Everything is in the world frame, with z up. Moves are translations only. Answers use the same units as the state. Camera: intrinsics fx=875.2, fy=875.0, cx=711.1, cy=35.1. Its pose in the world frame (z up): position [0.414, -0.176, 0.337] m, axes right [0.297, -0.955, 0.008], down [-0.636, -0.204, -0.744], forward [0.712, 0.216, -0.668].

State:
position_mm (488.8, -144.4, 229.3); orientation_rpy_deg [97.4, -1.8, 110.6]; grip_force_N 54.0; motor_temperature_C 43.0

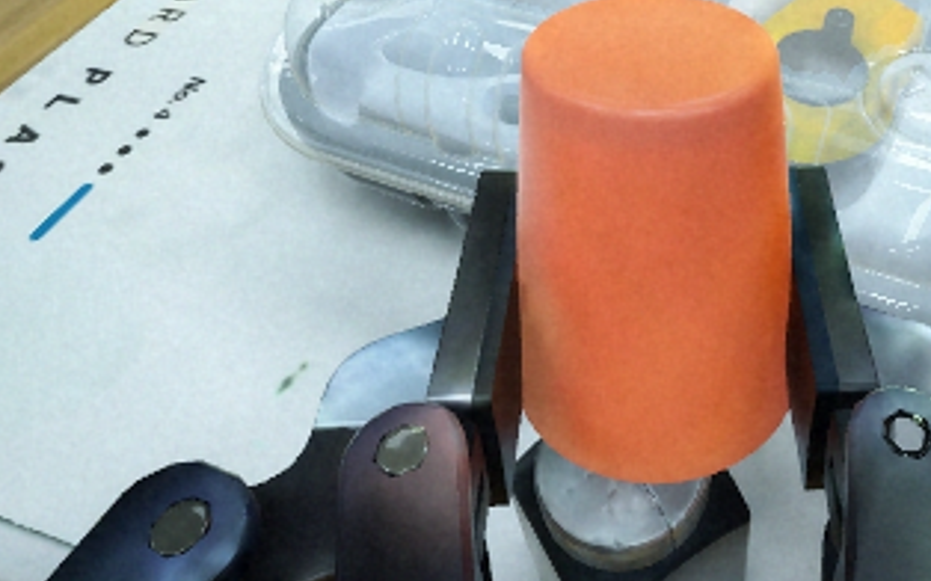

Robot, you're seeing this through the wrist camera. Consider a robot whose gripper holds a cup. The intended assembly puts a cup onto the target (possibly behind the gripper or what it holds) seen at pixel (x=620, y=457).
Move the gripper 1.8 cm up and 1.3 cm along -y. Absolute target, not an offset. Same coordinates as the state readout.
(488.8, -157.4, 247.3)

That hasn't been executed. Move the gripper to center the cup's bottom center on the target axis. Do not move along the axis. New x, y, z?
(487.6, -136.6, 229.3)
